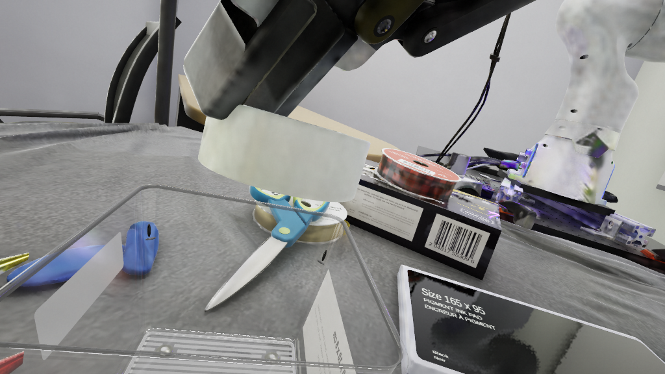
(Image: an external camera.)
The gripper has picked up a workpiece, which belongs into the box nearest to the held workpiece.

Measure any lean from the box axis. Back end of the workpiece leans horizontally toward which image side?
Right
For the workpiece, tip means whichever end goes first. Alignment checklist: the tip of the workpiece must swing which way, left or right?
right
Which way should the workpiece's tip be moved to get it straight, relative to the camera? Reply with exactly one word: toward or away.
away
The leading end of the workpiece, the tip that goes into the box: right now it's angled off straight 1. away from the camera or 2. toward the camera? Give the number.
2
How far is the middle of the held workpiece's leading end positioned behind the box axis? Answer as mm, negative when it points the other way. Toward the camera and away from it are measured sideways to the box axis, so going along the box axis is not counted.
0.6
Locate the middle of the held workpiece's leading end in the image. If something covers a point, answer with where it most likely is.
[279, 176]
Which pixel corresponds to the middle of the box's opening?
[238, 247]
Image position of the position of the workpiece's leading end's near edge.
[280, 194]
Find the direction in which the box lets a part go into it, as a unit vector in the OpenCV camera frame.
[-0.24, 0.93, 0.27]
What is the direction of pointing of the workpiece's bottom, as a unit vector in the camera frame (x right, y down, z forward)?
[-0.27, 0.95, 0.17]
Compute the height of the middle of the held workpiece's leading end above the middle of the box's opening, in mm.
29.0 mm
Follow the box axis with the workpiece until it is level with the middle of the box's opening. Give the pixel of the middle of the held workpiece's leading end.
[264, 250]
